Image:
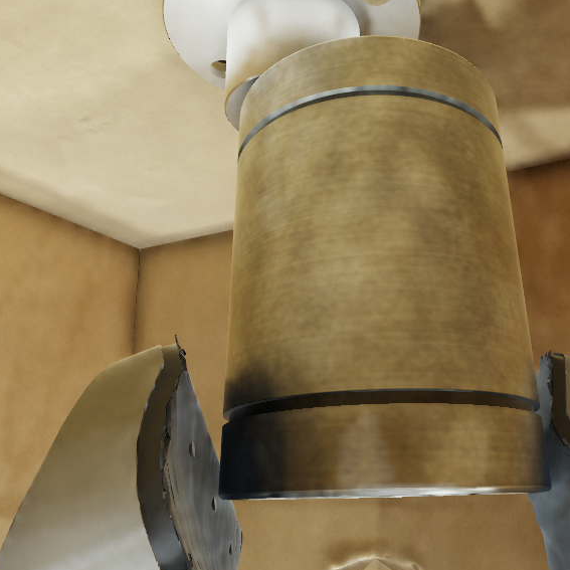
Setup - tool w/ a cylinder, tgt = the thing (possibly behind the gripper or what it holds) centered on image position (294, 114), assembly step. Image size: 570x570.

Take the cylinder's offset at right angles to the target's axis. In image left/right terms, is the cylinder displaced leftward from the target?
No

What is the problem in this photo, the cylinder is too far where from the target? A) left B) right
B

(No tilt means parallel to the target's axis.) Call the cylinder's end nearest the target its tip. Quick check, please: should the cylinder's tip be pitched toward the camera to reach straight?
Yes

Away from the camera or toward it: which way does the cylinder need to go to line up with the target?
away

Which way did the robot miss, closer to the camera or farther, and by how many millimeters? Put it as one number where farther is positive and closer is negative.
-1 mm

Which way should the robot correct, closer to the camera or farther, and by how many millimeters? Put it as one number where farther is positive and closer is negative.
+1 mm
